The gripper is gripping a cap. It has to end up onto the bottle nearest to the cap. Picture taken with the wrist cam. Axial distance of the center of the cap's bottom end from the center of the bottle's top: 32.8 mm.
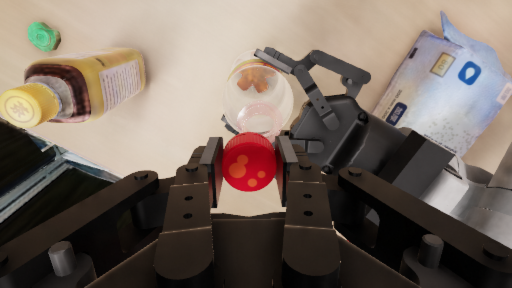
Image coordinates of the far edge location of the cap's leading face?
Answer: (251, 179)
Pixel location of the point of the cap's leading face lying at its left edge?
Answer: (223, 158)
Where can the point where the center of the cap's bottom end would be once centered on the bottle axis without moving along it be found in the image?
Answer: (263, 150)
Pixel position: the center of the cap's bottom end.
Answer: (249, 156)
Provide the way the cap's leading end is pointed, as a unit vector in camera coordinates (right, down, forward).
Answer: [-0.04, -0.37, 0.93]
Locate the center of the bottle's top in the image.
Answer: (260, 130)
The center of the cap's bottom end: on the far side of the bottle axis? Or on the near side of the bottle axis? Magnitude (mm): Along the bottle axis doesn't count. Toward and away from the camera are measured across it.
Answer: Far side, 3 mm
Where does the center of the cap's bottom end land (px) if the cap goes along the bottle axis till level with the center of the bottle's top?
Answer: (248, 135)
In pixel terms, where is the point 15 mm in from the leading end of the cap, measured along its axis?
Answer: (249, 168)
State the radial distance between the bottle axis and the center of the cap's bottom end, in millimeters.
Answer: 9 mm
